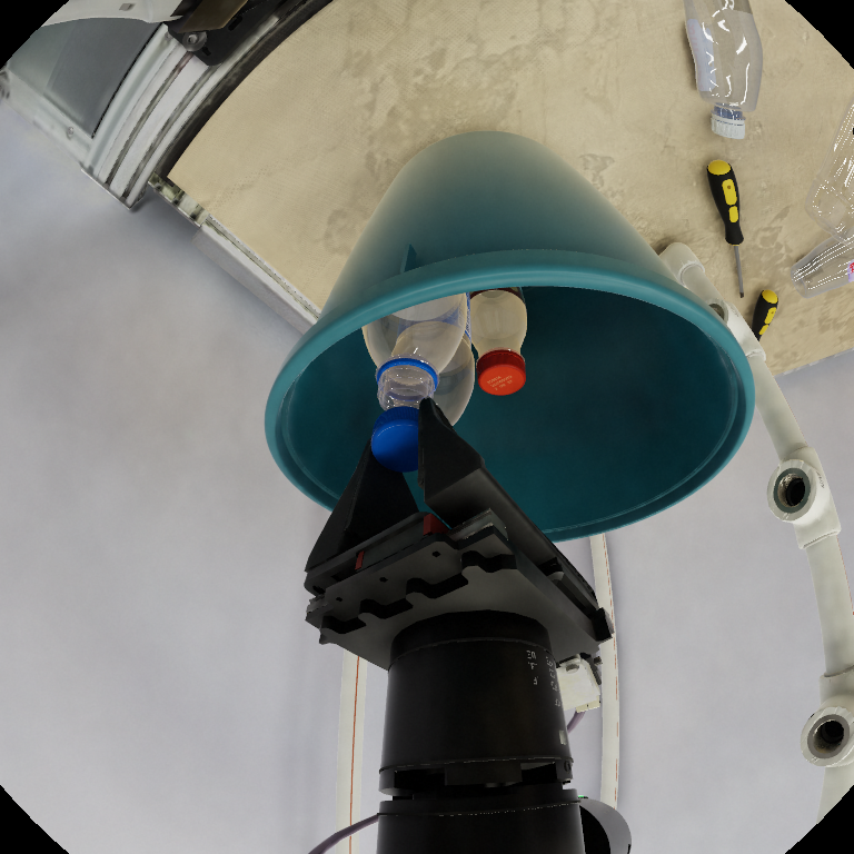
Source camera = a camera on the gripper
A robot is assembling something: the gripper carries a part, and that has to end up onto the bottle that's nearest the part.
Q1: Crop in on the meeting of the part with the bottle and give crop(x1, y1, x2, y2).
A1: crop(350, 350, 480, 480)
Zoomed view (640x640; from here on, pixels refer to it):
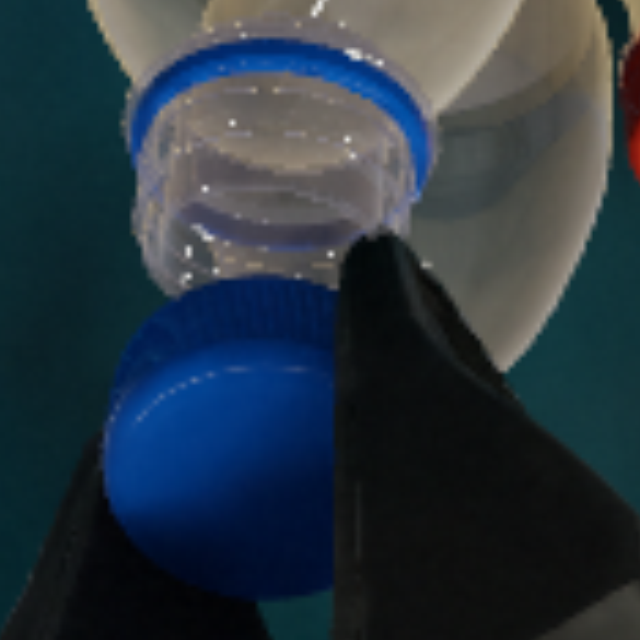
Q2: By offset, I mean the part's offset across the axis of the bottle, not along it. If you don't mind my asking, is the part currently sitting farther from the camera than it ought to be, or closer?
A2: farther
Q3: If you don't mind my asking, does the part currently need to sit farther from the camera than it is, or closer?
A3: closer
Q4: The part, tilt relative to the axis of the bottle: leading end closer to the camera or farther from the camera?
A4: farther
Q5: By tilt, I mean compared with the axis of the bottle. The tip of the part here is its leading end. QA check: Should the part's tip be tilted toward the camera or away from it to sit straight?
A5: The tip should be tilted 23.0° toward the camera.
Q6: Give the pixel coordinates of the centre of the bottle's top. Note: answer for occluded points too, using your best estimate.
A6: (267, 261)
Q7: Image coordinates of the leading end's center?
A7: (267, 407)
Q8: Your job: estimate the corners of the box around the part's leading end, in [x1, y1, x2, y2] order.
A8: [112, 274, 423, 528]
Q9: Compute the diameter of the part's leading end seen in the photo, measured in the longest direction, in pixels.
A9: 311 px
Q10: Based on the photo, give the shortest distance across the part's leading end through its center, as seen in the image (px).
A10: 253 px
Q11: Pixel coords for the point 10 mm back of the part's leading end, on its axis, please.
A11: (262, 469)
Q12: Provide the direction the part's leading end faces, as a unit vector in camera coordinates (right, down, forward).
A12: [0.00, -0.56, 0.83]
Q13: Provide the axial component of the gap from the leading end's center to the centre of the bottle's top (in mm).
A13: 11.4 mm
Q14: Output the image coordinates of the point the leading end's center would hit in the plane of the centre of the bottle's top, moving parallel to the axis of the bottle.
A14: (276, 311)
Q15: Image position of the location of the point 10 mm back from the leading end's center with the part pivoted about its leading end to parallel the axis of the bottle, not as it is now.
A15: (258, 496)
